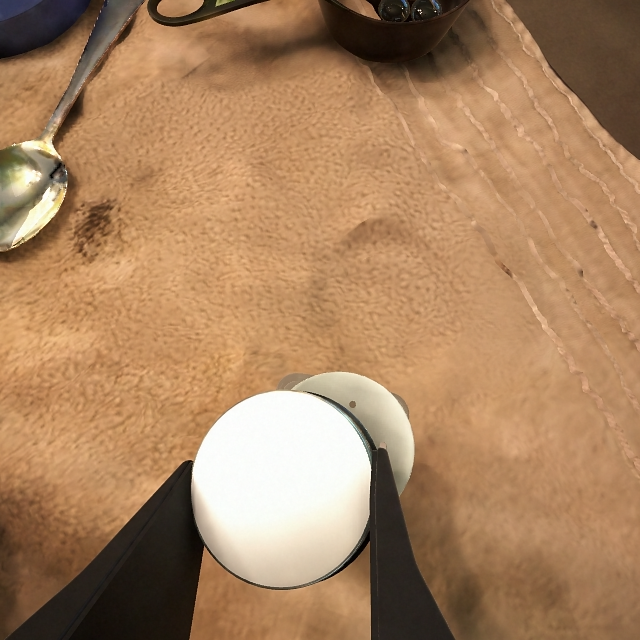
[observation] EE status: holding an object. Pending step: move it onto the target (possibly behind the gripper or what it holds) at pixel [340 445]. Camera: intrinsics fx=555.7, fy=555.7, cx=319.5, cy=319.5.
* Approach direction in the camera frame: [-0.06, 0.29, 0.96]
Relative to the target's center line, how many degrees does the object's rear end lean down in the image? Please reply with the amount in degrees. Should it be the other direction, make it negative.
+2
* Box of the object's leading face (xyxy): [201, 391, 383, 586]
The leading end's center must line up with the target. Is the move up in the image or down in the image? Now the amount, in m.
Up, 0.0096 m
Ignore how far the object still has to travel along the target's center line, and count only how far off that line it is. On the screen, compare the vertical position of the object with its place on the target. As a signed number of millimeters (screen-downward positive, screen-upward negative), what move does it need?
-9.6 mm
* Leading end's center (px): (290, 484)
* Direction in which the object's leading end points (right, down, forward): [0.18, 0.26, 0.95]
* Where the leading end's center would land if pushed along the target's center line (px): (290, 484)
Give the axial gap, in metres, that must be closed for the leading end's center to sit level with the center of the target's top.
Unclear from nearly end-on: roughly 0.0070 to 0.0220 m. A look from the side would help.
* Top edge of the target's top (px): (339, 370)
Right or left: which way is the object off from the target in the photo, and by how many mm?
Left, 12.6 mm
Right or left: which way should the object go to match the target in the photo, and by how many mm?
Right, 12.6 mm
